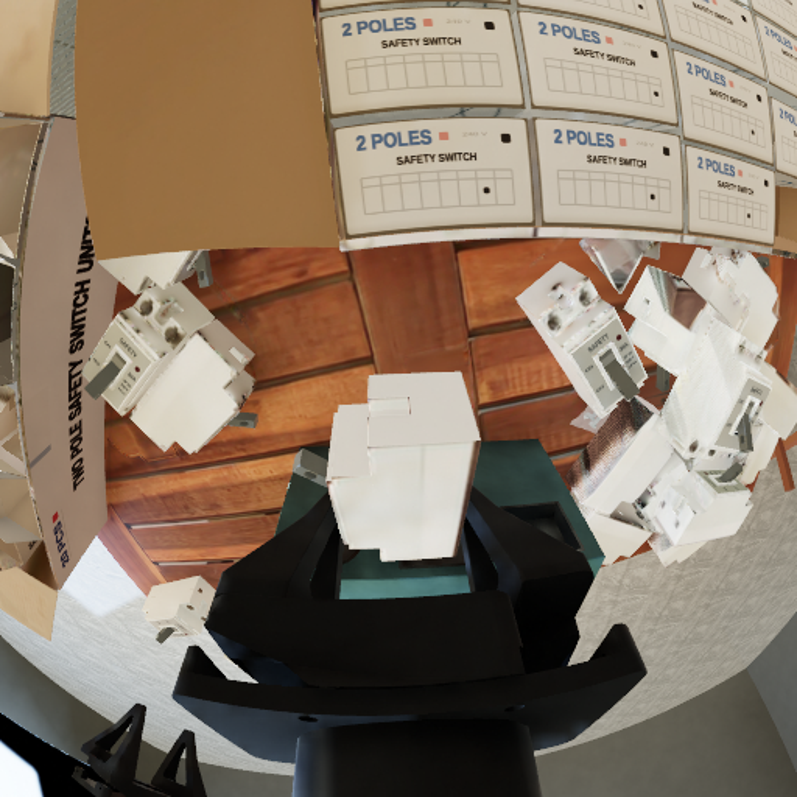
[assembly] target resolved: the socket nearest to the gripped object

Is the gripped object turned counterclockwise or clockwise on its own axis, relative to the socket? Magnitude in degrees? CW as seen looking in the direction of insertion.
0°
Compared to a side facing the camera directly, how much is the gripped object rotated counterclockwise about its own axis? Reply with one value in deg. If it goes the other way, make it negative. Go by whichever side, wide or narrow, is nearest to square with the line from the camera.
5
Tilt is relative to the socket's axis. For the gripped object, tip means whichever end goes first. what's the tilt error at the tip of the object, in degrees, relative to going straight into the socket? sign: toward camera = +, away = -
-16°
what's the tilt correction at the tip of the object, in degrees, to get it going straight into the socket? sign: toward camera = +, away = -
+16°
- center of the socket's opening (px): (435, 537)
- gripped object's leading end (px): (416, 527)
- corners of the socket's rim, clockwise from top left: (399, 514), (464, 511), (476, 561), (402, 566)
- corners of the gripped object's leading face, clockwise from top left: (380, 499), (447, 495), (455, 557), (381, 562)
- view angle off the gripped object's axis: 29°
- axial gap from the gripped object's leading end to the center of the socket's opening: 8.9 mm
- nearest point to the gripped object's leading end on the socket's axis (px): (436, 524)
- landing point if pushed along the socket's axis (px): (415, 540)
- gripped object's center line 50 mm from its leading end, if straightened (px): (418, 437)
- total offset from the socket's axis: 10.0 mm
